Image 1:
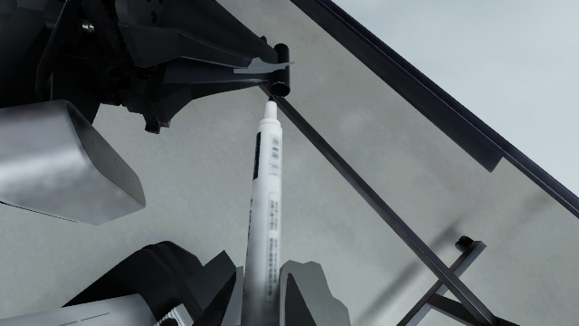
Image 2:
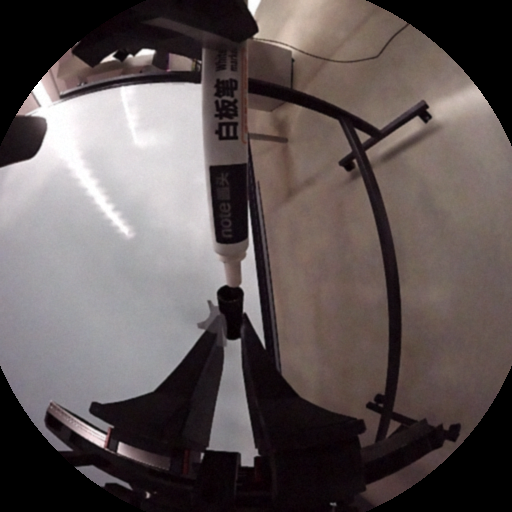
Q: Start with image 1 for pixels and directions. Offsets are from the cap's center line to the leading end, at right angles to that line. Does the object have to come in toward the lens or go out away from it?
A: in
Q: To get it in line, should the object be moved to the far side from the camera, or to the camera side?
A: To the camera side, 2 mm.
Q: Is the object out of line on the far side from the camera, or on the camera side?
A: On the far side from the camera, 2 mm.
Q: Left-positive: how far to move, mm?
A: -5 mm
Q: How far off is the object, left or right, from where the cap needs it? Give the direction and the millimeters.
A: 5 mm left
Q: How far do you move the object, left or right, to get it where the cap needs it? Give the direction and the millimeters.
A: 5 mm right
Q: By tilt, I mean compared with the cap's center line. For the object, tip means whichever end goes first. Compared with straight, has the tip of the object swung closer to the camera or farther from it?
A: farther
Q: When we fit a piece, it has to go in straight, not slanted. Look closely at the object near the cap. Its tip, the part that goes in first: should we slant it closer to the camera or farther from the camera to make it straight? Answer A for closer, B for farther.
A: A
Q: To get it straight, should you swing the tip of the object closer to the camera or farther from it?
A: closer
